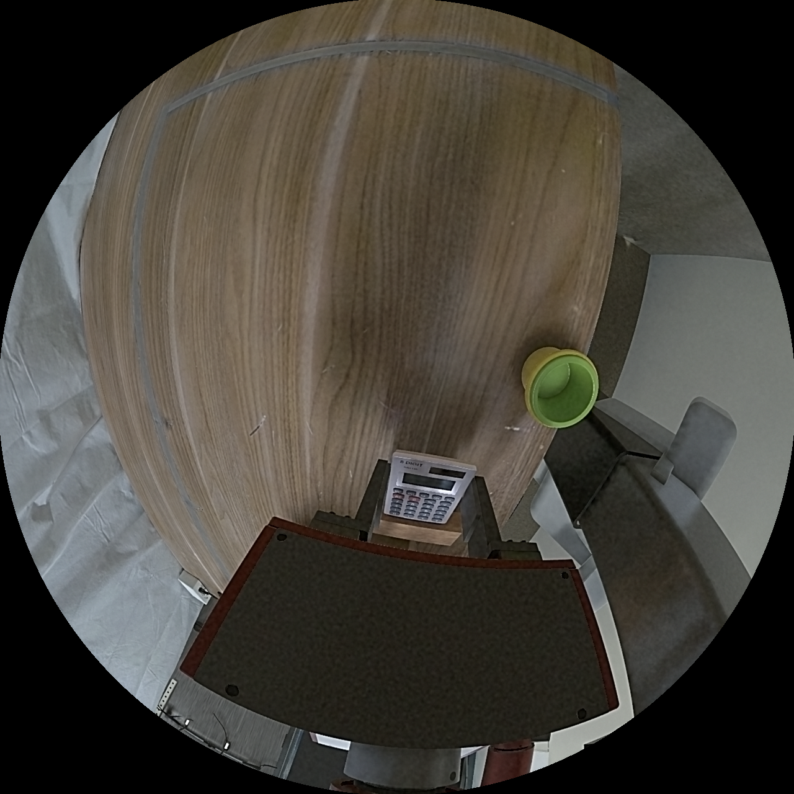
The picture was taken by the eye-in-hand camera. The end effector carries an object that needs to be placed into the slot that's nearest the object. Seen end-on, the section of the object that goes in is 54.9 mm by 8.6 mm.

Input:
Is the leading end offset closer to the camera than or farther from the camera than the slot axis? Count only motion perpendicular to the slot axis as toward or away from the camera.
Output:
closer

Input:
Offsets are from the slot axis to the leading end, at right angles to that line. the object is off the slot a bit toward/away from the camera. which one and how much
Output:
toward, 4.2 mm

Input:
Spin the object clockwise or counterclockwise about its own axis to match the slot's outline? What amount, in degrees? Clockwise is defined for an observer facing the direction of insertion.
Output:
clockwise, 1 degree

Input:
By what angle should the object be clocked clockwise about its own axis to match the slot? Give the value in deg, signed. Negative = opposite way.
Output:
1

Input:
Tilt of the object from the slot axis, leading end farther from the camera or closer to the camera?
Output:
closer

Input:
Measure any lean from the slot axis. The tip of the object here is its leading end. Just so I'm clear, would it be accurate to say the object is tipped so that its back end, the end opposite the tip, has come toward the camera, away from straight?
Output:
No
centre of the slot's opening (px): (415, 515)
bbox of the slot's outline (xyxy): [384, 506, 445, 524]
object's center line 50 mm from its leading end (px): (425, 488)
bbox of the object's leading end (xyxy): [385, 510, 443, 523]
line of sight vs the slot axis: 22 degrees
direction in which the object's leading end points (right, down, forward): [-0.10, 0.75, 0.65]
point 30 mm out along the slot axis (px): (419, 502)
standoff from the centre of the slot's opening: 8.2 mm
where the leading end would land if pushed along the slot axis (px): (413, 519)
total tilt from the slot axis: 4 degrees
